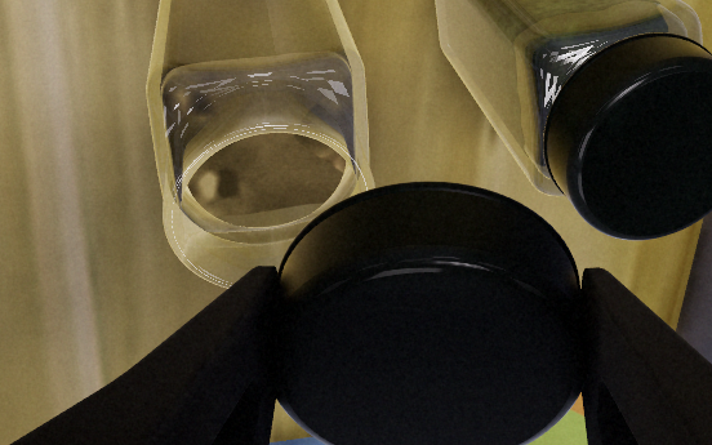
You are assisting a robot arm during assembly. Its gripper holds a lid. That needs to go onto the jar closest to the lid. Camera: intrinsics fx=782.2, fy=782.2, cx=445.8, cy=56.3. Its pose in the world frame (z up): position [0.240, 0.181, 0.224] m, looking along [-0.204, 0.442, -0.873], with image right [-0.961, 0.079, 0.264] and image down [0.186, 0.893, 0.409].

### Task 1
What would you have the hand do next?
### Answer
Swing the lid's rear end 15° to the right and 4° nearer to the camera, pivoting on its leading end. Move the lid 20.7 mm to the left and 2.7 mm further from the camera. Then slide it straight on.

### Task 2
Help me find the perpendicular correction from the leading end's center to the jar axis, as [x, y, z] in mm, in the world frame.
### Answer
[20.5, 3.7, 0.0]

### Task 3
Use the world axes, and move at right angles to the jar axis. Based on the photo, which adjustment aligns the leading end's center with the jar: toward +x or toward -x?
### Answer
+x

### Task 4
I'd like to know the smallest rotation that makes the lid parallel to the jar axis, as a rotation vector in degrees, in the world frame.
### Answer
[4, -15, 0]
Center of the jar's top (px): (273, 212)
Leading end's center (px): (428, 297)
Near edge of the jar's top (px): (248, 122)
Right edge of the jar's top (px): (376, 185)
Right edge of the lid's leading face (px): (579, 283)
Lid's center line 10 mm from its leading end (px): (428, 354)
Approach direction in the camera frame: [-0.26, -0.41, 0.87]
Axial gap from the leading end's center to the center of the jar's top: 34.1 mm
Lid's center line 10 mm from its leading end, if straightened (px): (446, 347)
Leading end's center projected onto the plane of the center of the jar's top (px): (382, 170)
